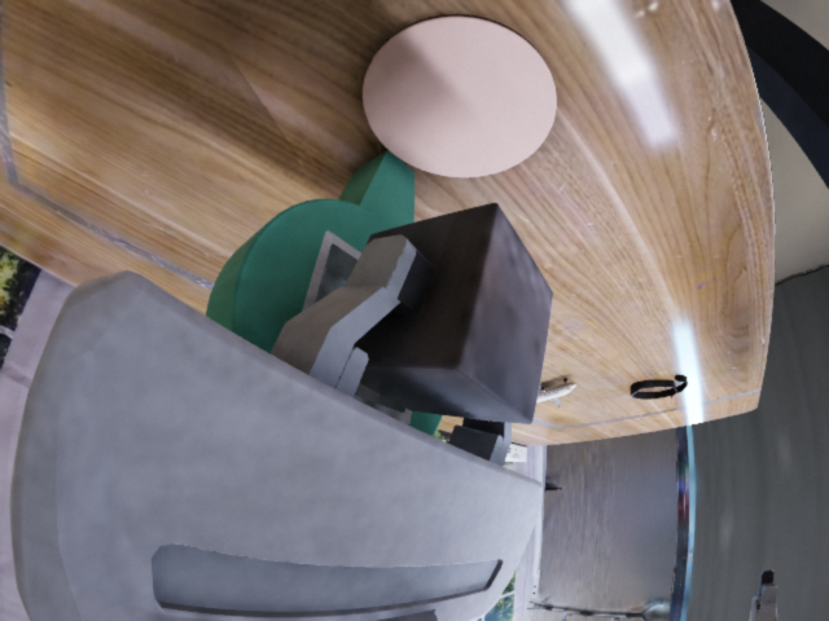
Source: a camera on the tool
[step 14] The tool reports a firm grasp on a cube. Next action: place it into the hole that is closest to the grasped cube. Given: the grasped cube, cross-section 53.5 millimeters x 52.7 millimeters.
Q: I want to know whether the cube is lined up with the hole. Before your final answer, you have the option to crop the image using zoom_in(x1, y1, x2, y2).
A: zoom_in(200, 120, 610, 530)
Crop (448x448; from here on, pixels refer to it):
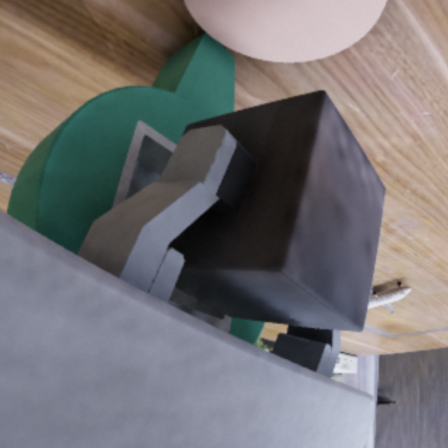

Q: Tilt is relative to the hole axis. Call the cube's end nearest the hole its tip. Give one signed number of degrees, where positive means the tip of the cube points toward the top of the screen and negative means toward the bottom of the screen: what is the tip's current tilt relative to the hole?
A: 10

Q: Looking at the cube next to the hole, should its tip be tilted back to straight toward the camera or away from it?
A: Its tip should be tilted back toward the camera.

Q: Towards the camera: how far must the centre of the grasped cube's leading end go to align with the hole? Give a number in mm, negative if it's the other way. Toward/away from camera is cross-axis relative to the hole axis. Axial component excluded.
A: -1

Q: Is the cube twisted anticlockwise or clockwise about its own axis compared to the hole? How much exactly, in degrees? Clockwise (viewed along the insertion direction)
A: 4° clockwise

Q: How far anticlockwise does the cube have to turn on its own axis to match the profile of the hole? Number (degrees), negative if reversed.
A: 4

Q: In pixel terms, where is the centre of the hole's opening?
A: (184, 229)

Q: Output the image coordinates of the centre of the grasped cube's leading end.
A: (208, 225)

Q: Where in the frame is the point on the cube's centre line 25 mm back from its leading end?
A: (264, 222)

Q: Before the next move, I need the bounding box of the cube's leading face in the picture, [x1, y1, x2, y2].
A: [128, 123, 264, 317]

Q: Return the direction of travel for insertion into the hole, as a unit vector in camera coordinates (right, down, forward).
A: [-0.75, 0.23, 0.62]

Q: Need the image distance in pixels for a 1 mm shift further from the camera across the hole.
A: 1.9

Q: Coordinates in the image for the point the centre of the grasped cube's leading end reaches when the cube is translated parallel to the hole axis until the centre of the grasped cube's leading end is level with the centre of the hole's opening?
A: (183, 232)
